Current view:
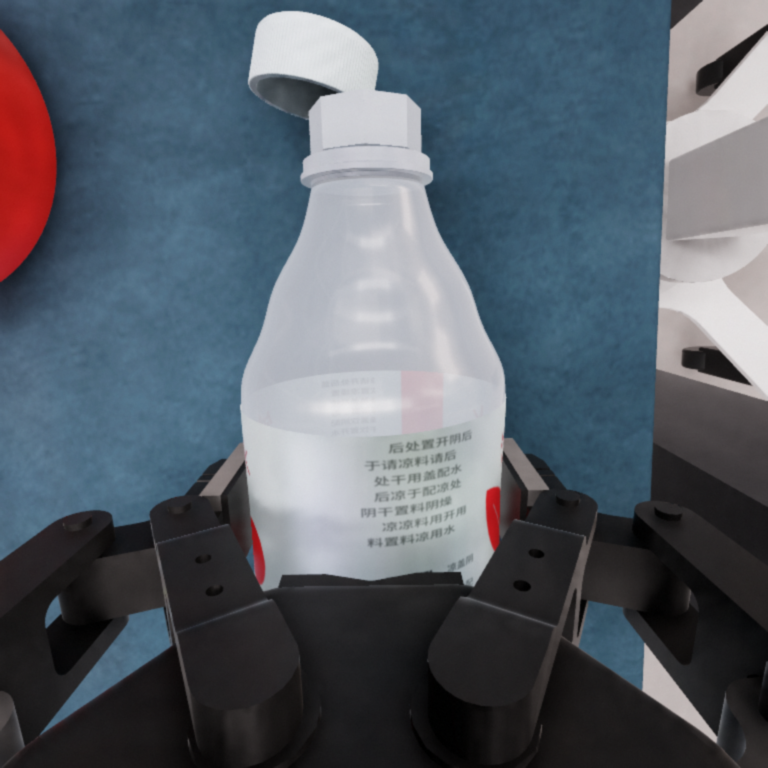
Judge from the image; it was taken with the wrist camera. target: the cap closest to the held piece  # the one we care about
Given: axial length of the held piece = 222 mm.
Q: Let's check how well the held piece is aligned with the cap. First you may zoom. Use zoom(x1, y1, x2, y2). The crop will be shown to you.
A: zoom(170, 0, 610, 440)
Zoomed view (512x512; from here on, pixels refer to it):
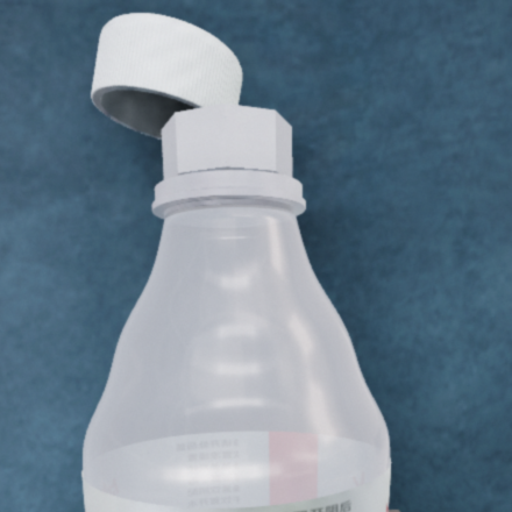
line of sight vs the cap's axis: 73°
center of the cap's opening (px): [163, 119]

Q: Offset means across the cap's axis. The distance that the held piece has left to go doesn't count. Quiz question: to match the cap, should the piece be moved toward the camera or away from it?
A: Away from it

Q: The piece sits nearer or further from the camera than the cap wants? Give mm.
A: Nearer, 15.2 mm.
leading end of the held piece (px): [226, 127]
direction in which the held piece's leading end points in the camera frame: [-0.02, -0.98, -0.21]
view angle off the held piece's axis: 73°
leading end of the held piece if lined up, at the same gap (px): [161, 133]
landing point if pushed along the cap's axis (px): [229, 111]
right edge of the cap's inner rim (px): [224, 135]
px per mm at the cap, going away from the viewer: 1.5
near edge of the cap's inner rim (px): [163, 96]

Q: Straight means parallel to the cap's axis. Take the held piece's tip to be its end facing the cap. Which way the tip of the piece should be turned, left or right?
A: It should be turned to the right.

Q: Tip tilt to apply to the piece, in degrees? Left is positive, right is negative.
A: -13°
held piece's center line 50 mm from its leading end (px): [233, 374]
